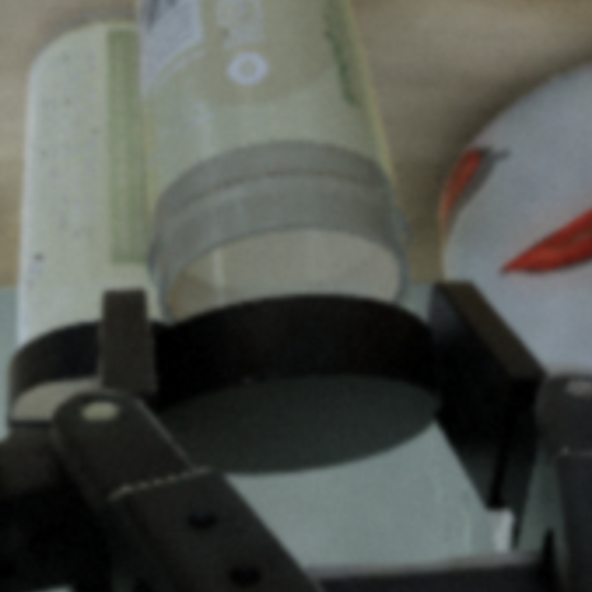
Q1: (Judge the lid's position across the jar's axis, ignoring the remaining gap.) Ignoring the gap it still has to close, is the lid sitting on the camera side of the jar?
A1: Yes

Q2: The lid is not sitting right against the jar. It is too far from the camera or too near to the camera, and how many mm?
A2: Too near to the camera, by 4 mm.

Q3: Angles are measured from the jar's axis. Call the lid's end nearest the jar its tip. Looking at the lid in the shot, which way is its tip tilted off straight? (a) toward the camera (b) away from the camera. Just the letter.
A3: a

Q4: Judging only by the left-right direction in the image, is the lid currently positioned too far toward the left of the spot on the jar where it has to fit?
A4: Yes

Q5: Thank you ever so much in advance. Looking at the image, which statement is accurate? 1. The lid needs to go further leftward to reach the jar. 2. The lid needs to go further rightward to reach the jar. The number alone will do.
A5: 2
